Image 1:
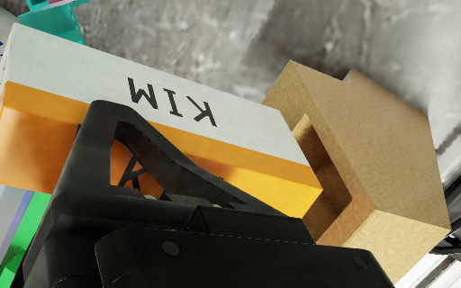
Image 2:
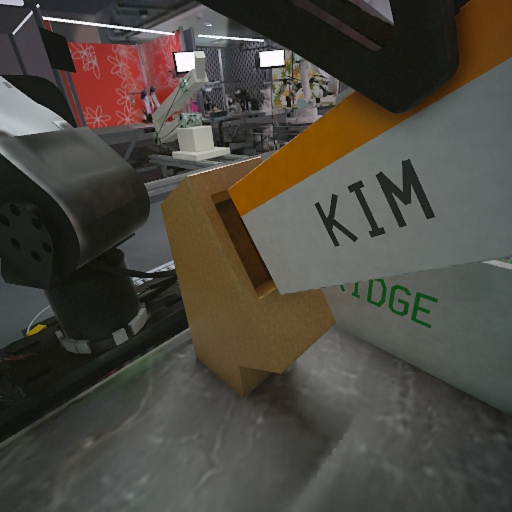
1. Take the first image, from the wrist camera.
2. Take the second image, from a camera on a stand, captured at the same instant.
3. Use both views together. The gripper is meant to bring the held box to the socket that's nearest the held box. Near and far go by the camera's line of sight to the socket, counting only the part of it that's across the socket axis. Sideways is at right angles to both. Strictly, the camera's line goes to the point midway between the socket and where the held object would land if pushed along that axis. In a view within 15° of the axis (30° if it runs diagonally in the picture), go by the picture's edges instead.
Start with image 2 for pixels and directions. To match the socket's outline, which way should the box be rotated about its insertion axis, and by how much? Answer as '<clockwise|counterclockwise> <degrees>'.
clockwise 2
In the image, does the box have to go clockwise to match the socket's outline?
Yes.
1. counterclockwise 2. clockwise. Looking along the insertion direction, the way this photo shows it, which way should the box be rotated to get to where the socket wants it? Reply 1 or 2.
2
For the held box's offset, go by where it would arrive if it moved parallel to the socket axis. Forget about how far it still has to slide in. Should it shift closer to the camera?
Yes
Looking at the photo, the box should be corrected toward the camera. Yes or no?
Yes
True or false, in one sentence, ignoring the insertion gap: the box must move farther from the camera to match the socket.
False, it must not move farther from the camera.
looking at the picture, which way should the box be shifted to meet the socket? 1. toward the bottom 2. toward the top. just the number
2
